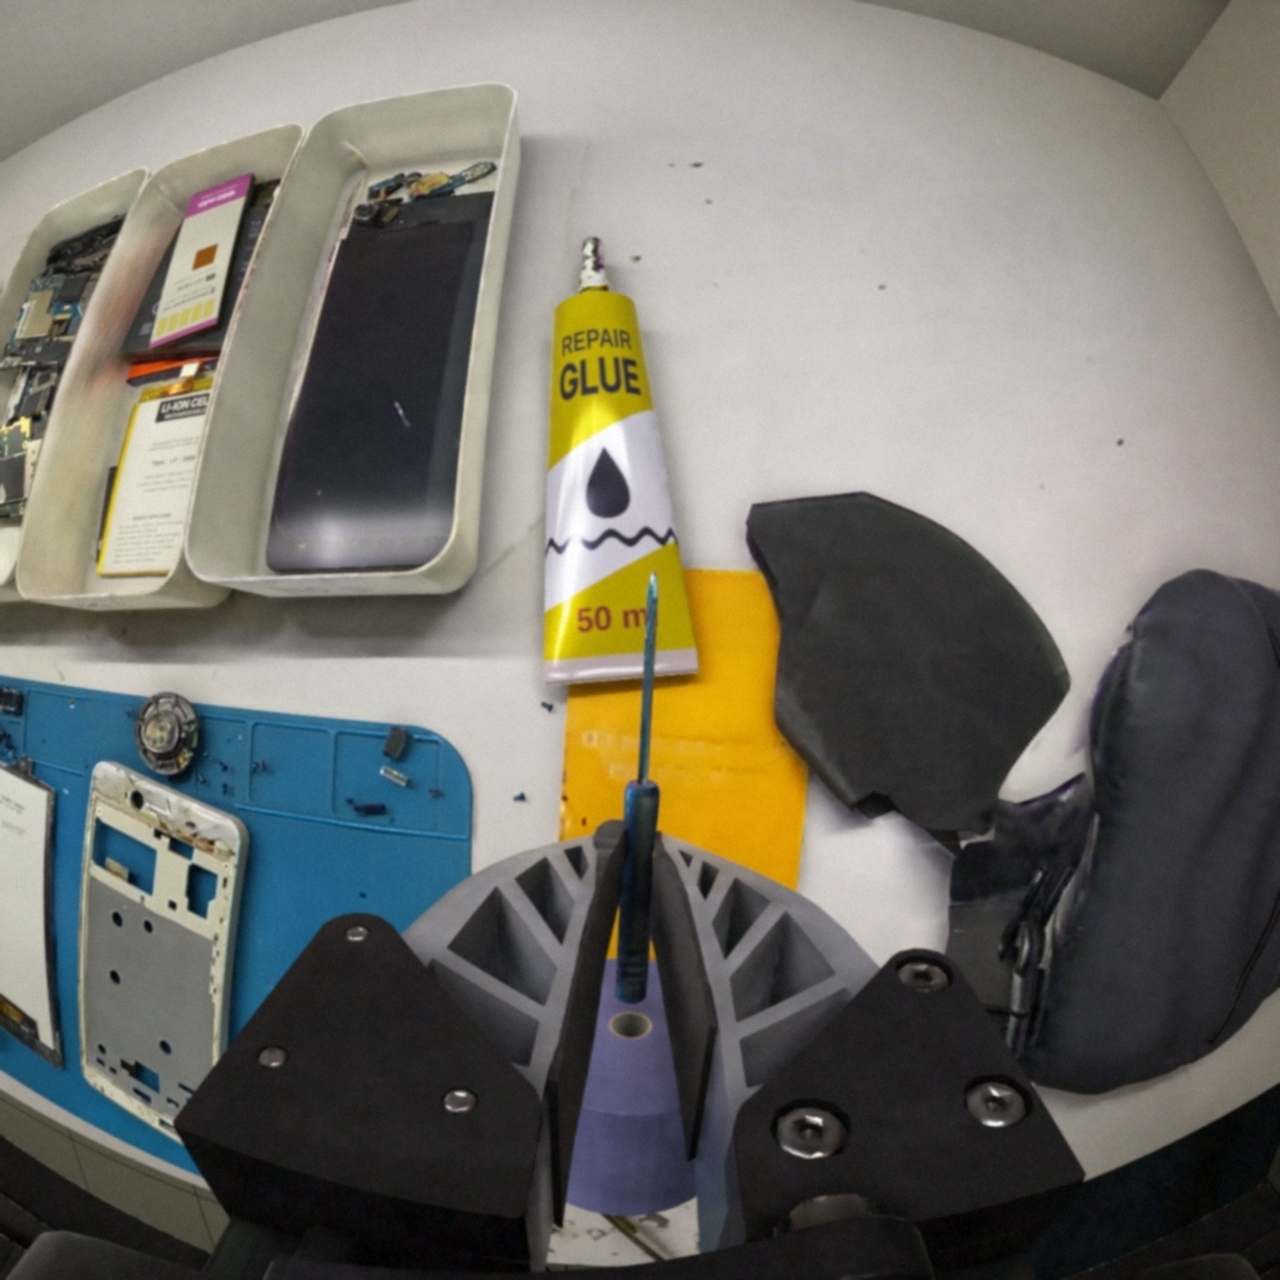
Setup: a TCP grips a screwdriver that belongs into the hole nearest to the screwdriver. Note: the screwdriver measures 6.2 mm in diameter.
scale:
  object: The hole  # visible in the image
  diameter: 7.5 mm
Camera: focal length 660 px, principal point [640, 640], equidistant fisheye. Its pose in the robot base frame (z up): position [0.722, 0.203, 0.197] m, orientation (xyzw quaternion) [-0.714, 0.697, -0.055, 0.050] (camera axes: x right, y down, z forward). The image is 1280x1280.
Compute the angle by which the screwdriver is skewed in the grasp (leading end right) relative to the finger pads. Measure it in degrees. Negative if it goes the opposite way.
0.0
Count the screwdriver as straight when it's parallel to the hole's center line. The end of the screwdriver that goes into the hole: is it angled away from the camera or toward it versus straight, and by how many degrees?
Toward the camera, 3.0°
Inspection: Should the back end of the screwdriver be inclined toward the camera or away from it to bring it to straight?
The back end should be inclined 3.0° toward the camera.
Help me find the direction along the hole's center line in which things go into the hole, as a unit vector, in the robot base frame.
[-0.96, 0.03, -0.29]
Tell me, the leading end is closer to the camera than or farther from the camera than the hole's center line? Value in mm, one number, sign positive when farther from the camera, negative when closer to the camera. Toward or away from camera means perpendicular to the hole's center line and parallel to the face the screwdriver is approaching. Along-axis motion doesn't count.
0.3
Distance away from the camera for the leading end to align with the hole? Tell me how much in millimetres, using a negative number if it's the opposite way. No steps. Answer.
-0.3
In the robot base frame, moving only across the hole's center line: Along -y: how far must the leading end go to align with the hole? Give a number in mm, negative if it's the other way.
0.3
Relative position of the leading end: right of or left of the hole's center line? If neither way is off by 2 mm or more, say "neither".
neither
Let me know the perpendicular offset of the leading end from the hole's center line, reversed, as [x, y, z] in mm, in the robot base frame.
[-0.1, -0.3, 0.3]
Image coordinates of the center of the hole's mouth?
[630, 1025]
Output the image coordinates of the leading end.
[630, 996]
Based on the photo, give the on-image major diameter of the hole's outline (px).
37
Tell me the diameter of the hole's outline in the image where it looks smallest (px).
23
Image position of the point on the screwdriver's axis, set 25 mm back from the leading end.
[637, 886]
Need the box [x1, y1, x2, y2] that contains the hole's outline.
[611, 1013, 649, 1037]
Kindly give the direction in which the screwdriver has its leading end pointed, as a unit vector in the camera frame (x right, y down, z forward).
[-0.05, 0.99, 0.09]
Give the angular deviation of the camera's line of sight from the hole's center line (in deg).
48.5
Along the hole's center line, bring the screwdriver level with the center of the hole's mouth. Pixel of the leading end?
[629, 1024]
